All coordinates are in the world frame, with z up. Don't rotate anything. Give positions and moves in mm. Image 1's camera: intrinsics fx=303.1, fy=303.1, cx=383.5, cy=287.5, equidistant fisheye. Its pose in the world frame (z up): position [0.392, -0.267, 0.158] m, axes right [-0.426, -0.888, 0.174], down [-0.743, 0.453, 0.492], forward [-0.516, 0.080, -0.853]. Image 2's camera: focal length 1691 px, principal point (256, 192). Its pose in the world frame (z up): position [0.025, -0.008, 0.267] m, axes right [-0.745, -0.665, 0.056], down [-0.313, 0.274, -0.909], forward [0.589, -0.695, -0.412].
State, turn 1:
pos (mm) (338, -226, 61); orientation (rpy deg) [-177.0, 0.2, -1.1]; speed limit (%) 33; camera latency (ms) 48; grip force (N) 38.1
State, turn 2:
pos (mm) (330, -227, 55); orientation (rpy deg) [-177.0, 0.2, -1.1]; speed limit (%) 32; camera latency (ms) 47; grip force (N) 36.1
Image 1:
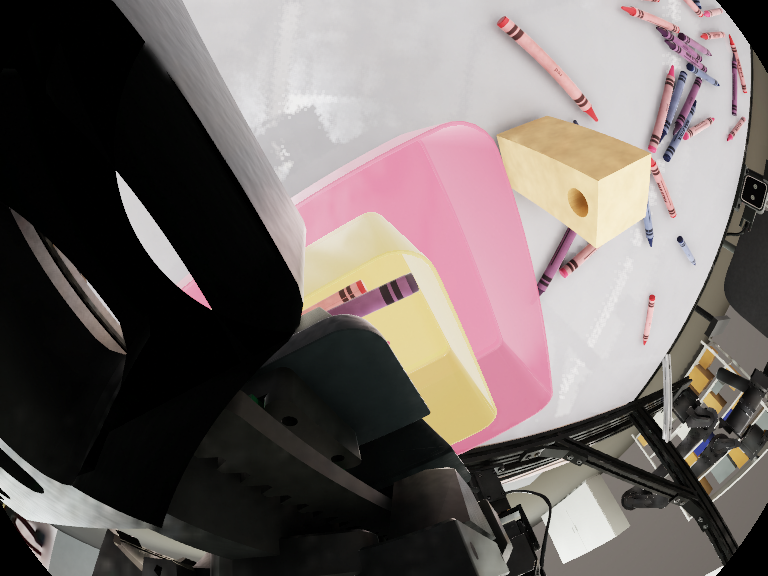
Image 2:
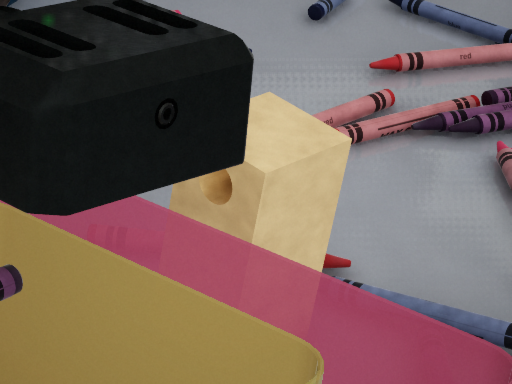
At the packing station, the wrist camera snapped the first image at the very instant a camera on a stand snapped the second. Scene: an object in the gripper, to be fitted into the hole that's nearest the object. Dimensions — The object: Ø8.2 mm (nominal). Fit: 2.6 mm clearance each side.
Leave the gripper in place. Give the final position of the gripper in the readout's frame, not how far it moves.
(330, -227, 55)
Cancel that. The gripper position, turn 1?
(338, -226, 61)
